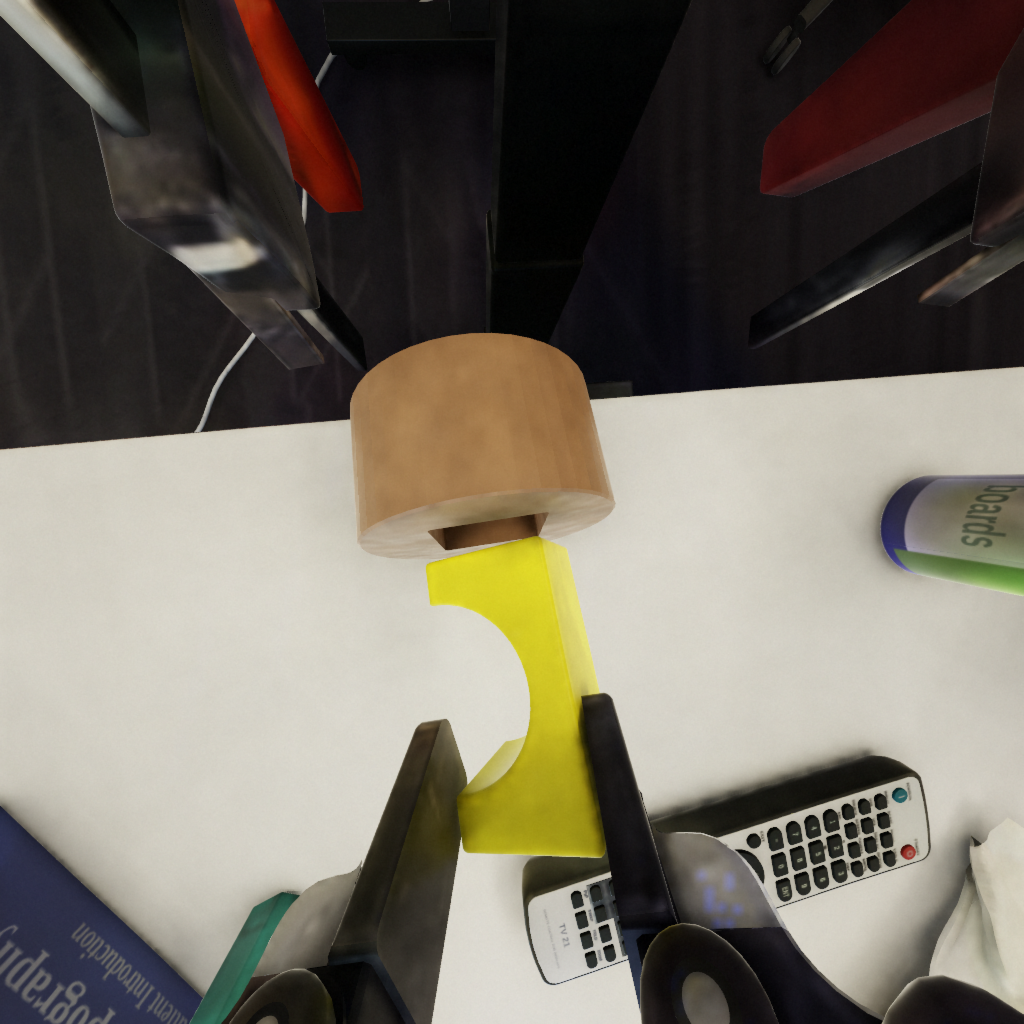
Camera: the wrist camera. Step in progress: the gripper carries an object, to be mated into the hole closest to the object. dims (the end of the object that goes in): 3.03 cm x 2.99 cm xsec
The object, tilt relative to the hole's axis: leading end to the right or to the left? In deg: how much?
left, 1°
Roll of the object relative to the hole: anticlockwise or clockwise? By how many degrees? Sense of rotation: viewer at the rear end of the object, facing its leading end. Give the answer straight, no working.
anticlockwise, 22°
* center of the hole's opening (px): (491, 533)
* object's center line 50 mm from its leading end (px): (539, 764)
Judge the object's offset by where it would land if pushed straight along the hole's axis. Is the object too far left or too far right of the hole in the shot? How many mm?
Right, 2.2 mm
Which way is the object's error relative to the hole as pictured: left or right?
Right
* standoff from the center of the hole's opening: 8.4 mm
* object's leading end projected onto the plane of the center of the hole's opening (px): (497, 523)
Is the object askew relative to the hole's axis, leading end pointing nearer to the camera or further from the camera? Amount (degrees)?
nearer, 1°
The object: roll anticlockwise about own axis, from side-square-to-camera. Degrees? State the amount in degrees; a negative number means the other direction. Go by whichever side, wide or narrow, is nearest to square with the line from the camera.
+21
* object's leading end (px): (502, 553)
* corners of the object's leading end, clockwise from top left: (422, 562), (539, 534), (567, 545), (476, 566)
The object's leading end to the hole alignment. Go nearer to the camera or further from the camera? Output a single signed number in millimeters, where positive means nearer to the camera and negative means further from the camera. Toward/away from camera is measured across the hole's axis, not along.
-12.5
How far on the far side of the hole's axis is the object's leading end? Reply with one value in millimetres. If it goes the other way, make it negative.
-12.5
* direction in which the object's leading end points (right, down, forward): [-0.18, -0.95, 0.24]
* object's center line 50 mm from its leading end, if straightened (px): (535, 765)
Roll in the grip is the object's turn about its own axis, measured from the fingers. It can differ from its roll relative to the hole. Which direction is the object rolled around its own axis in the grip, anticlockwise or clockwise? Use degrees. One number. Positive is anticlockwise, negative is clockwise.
+12
